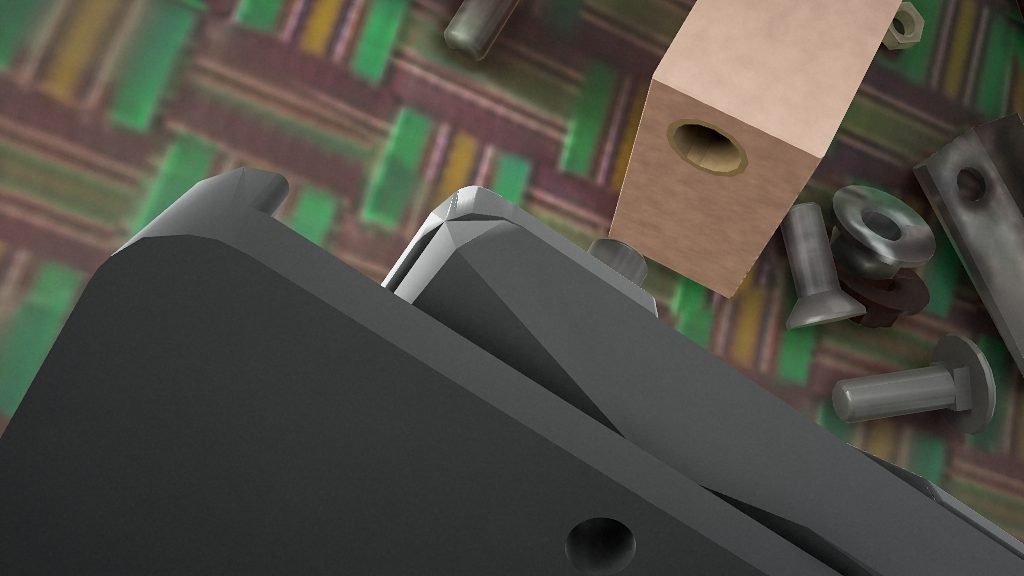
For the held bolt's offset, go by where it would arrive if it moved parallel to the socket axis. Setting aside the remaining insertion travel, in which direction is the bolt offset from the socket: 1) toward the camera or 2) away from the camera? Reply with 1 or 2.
1
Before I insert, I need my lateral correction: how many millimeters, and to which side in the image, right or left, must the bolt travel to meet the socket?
3.8 mm, right
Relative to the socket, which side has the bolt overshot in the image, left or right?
Left
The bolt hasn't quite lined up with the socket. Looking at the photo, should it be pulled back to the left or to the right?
It should be pulled back to the right.
